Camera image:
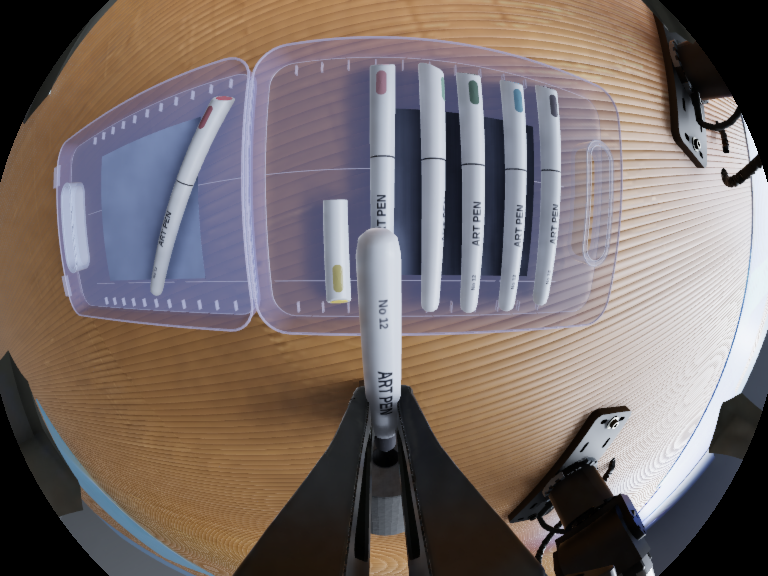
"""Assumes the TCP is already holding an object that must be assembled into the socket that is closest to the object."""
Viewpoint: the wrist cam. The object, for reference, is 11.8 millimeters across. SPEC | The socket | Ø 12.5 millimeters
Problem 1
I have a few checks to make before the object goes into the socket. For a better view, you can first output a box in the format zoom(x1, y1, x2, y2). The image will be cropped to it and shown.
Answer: zoom(330, 370, 450, 490)
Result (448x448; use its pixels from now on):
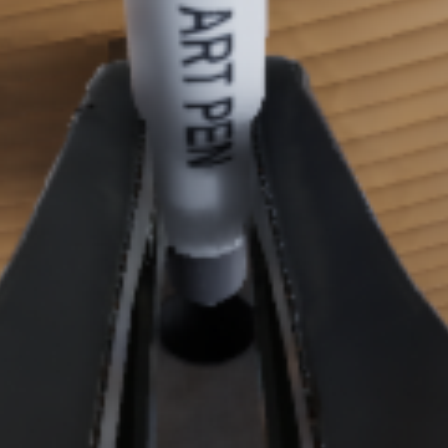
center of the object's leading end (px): (207, 300)
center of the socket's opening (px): (206, 324)
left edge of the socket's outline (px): (154, 323)
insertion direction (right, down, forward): [0.00, 0.96, 0.29]
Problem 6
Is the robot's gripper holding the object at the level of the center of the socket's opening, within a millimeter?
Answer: yes
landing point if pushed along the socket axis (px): (207, 303)
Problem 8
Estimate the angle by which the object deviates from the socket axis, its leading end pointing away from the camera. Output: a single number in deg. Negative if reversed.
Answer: 15
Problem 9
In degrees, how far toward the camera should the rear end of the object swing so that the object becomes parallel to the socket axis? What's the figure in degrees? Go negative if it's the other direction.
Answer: -15
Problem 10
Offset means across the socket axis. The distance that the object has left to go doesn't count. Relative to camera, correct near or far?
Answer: Near
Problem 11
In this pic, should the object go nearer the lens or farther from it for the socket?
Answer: Nearer
